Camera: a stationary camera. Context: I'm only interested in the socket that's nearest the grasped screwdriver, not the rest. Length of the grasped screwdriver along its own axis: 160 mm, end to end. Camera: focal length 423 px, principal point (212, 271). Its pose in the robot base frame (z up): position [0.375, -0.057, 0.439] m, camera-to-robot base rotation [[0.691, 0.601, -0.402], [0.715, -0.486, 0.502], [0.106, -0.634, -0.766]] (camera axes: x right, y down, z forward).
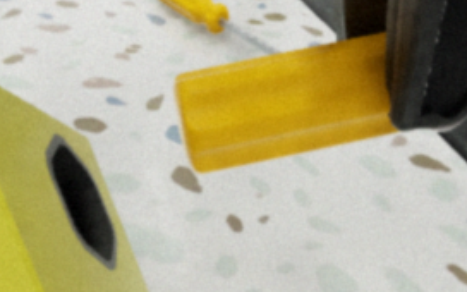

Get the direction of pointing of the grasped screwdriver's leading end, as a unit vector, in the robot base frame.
[-0.52, -0.83, -0.20]
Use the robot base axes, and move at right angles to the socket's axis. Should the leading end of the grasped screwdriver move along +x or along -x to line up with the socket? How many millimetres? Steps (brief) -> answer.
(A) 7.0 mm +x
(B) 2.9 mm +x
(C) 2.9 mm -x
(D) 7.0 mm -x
Move down in the image ≈ 6.3 mm, along [0.66, -0.04, -0.75]
Move farther from the camera ≈ -4.8 mm, along [-0.59, 0.60, -0.55]
x: 6.3 × 0.66 + -4.8 × -0.59 = 7.0 mm
Answer: A
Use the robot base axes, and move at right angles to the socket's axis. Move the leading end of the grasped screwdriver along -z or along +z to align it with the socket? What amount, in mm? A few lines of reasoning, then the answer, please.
Move down in the image ≈ 6.3 mm, along [0.66, -0.04, -0.75]
Move farther from the camera ≈ -4.8 mm, along [-0.59, 0.60, -0.55]
z: 6.3 × -0.75 + -4.8 × -0.55 = -2.1 mm
Answer: 2.1 mm -z
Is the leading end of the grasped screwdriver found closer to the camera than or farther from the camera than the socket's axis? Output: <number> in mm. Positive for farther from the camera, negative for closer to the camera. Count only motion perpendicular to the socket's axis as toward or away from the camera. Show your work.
Leading end at (180, 127), socket at (86, 203)
Gap along the axis ≈ 20.3 mm
Pushed straight in, it lands at (78, 168)
Its miss has a component of 7.3 px farther from the camera
Scale that way ≈ 1.53 px/mm
Offset = 7.3 / 1.53 = 4.8 mm
Answer: 4.8
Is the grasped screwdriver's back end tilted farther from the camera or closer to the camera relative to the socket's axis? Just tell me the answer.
Farther
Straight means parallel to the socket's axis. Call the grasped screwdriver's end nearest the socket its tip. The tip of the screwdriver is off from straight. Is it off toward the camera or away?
toward
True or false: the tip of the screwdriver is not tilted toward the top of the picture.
False
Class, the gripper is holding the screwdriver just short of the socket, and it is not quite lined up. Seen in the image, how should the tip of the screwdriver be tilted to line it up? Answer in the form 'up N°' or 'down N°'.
down 9°
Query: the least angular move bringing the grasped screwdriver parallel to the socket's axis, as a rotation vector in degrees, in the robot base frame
[9, -6, 1]
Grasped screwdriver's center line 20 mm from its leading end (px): (285, 106)
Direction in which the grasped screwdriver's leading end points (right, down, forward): [-0.97, 0.22, -0.06]
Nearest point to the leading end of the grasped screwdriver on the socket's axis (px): (192, 162)
